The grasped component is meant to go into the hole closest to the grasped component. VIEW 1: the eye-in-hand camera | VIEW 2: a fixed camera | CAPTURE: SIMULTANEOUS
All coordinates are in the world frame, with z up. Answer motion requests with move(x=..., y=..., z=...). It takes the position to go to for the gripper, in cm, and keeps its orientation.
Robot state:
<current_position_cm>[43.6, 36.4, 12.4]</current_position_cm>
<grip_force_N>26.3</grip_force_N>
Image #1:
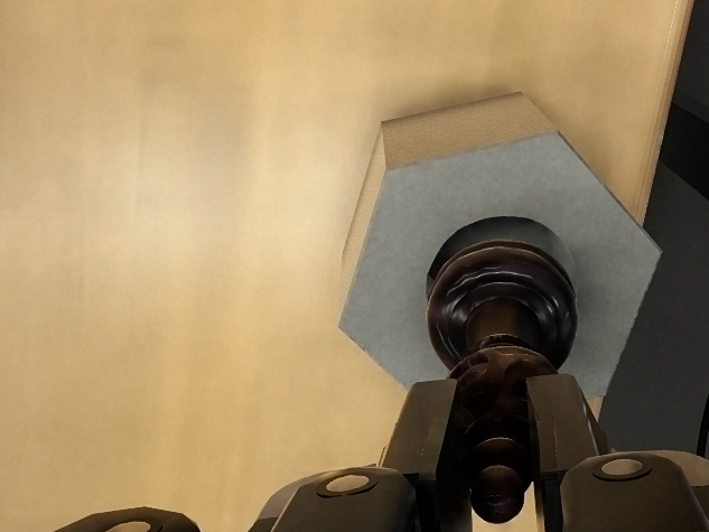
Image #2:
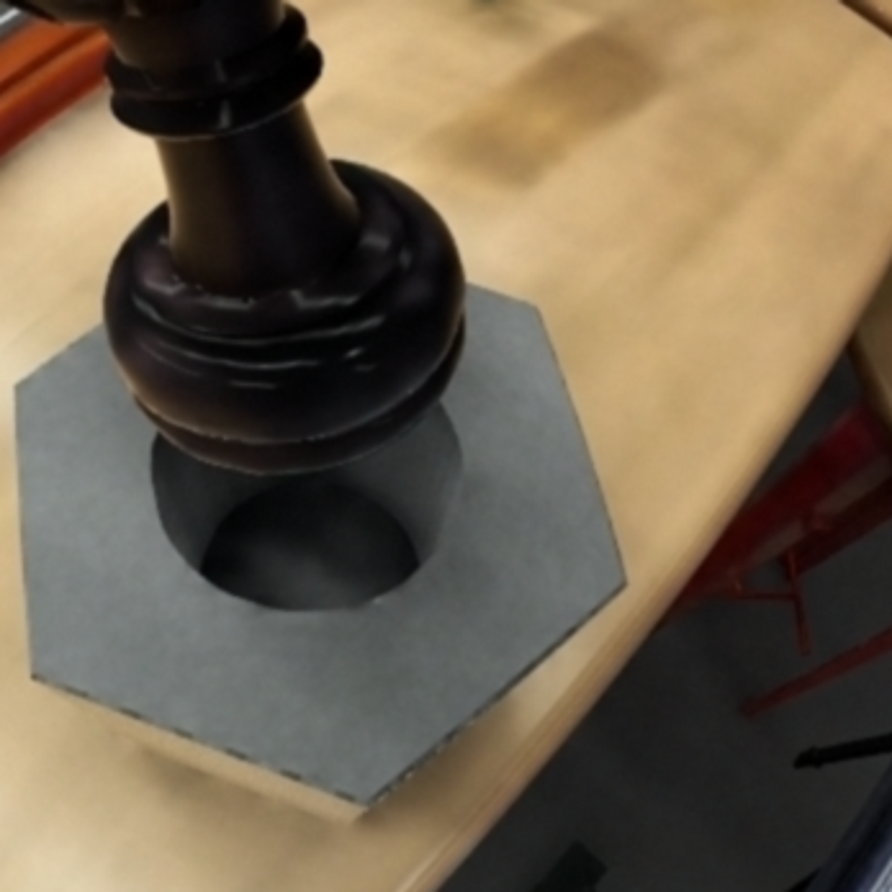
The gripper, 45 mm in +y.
move(x=43.6, y=40.9, z=12.4)
